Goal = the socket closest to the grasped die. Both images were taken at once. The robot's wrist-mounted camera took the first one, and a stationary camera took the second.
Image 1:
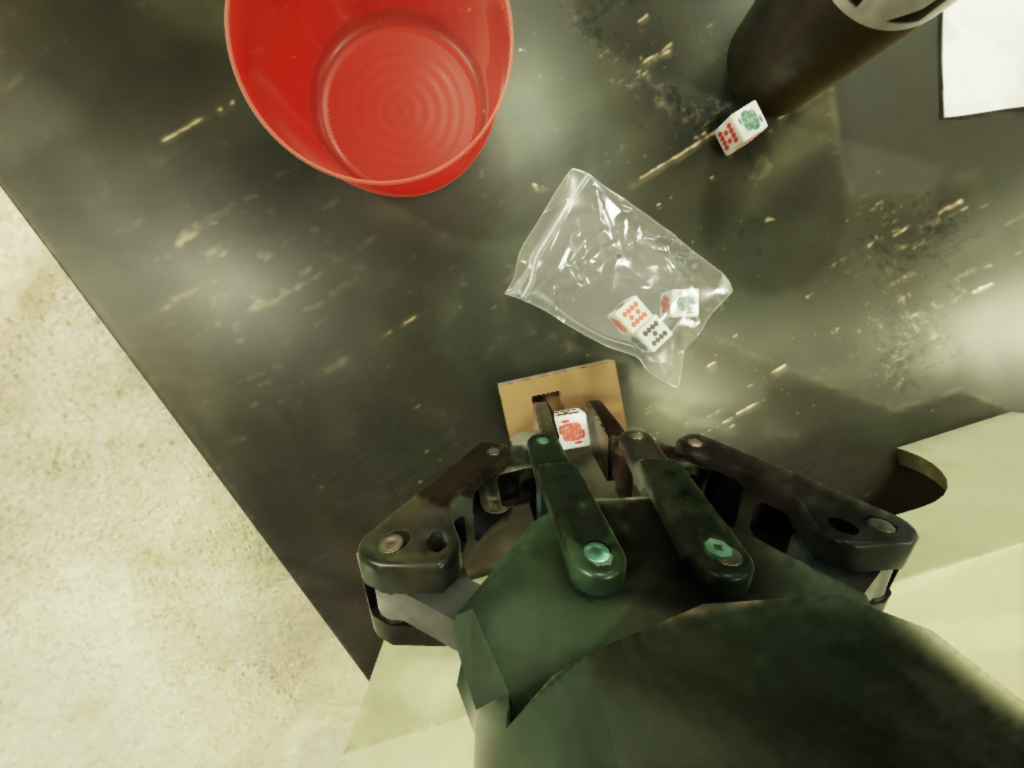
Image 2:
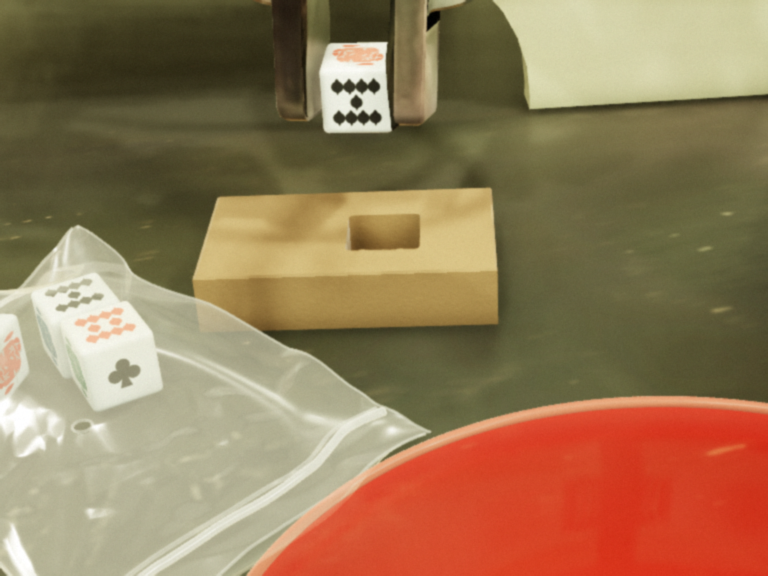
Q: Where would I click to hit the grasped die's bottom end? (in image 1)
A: (565,425)
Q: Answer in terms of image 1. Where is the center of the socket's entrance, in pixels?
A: (549,408)
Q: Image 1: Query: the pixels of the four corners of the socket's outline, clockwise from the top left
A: (531,396), (560,390), (566,419), (537,425)
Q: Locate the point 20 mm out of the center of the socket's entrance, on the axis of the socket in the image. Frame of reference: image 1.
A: (554,414)
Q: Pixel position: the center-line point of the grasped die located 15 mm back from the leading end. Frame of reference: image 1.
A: (572,431)
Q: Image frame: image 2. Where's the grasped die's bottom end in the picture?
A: (361,119)
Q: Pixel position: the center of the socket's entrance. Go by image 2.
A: (383,231)
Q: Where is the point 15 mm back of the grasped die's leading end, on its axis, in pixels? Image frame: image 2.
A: (357,58)
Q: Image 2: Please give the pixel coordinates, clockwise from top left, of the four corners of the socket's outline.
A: (349,215), (420,213), (419,248), (344,251)
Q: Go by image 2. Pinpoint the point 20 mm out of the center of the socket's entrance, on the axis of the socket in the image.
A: (378,154)
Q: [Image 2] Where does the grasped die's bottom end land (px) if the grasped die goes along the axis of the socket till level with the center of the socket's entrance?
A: (368,222)
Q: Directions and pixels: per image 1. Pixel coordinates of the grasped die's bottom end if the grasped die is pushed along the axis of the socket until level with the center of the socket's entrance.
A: (557,414)
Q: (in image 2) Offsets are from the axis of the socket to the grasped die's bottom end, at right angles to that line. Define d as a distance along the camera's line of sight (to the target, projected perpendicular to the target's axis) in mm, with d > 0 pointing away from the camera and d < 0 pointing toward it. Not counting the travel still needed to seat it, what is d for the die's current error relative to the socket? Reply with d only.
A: 5
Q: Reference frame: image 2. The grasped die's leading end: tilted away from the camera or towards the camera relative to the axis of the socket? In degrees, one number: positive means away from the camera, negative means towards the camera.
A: 1
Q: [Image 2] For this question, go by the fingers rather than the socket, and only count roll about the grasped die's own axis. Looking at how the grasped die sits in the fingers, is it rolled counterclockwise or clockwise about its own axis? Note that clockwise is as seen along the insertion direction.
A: Counterclockwise
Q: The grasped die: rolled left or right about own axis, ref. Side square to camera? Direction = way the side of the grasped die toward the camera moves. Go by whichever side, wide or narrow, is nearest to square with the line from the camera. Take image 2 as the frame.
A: Left
